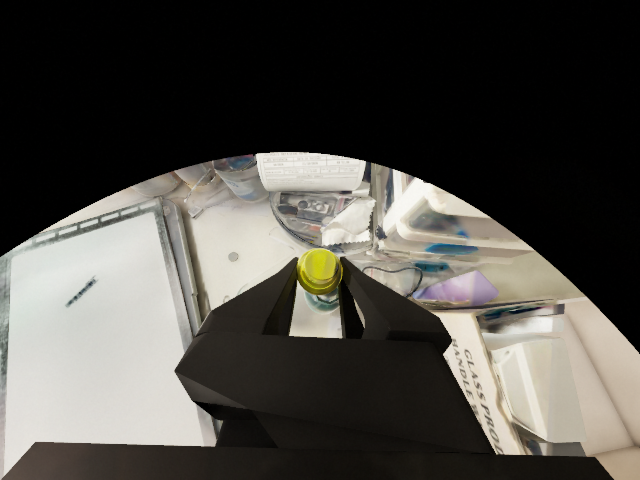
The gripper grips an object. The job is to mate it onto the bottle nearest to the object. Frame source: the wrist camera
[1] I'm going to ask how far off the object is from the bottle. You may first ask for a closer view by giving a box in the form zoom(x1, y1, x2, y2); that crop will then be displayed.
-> zoom(270, 230, 370, 330)
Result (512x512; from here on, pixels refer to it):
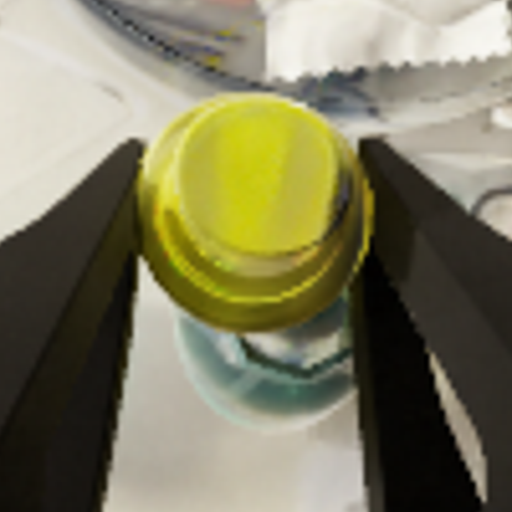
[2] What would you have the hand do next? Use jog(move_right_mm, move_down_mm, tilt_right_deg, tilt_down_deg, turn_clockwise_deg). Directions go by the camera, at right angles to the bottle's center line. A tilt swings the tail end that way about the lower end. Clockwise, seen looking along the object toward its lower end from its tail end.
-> jog(8.4, 8.1, 1, -5, 0)
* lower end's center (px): (245, 228)
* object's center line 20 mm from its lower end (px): (251, 212)
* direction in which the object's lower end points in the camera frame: [-0.04, 0.27, 0.96]
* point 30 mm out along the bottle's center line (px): (324, 265)
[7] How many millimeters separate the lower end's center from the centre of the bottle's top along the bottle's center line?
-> Can't tell exactly from nearly end-on: roughly 0 to 16 mm. A side view would help.
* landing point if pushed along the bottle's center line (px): (243, 239)
